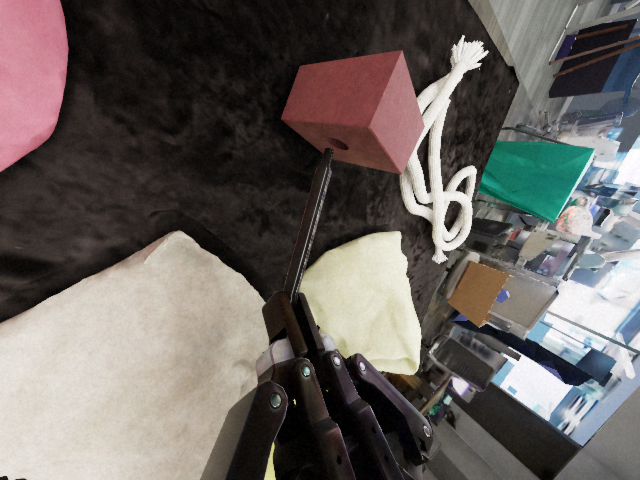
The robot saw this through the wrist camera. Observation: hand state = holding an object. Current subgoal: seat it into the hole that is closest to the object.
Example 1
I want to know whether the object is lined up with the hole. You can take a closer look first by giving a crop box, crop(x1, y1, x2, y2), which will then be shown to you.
crop(270, 90, 370, 190)
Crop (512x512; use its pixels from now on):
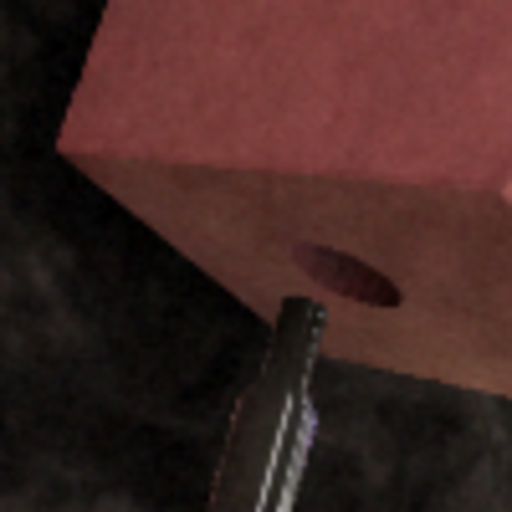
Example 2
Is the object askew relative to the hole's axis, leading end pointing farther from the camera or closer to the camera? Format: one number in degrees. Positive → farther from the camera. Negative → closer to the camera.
10
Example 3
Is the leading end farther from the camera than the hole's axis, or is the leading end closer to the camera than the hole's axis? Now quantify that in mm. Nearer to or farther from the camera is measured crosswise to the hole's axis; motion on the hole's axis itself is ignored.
Closer, 2.3 mm
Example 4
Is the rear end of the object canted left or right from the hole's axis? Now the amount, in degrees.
Right, 7°
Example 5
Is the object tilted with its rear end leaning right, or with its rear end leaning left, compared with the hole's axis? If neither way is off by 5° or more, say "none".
Right
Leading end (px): (305, 308)
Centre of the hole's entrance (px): (344, 276)
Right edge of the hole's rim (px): (401, 303)
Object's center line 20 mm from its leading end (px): (261, 464)
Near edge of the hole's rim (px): (353, 256)
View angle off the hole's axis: 73°
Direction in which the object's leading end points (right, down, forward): [0.26, -0.96, 0.01]
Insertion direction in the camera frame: [0.39, -0.91, -0.15]
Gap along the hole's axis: 6.0 mm
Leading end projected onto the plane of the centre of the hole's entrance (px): (324, 260)
